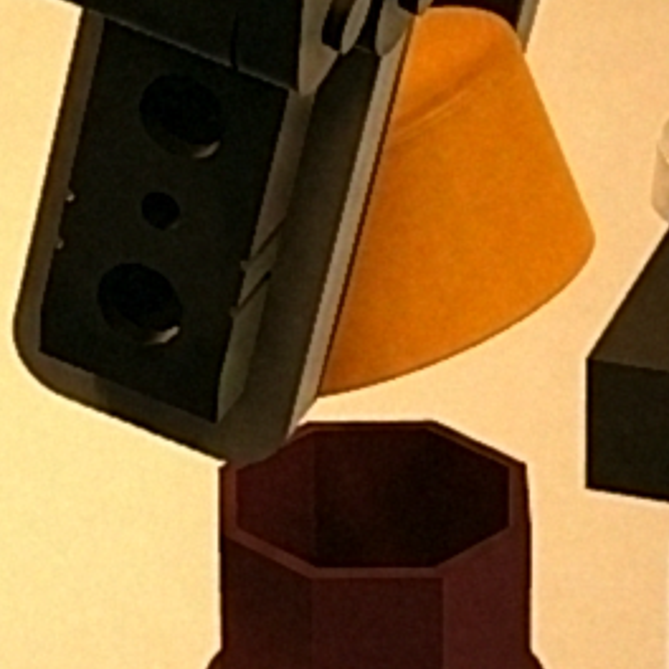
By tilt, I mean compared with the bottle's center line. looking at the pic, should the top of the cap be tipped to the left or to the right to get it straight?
right

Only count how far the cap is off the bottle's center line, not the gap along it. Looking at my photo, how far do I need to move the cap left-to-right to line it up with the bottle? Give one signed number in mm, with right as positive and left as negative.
-2 mm

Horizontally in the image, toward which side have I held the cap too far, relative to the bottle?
The right.

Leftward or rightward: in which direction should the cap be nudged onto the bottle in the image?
Leftward

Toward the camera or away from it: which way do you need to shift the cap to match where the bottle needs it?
Away

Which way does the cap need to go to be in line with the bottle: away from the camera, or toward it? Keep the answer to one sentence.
It needs to go away from the camera.

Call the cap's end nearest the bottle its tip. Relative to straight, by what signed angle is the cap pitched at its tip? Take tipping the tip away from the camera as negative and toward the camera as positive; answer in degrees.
+9.3°

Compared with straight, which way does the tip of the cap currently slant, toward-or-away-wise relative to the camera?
Toward the camera

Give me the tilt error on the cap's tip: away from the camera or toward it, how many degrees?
Toward the camera, 9.3°
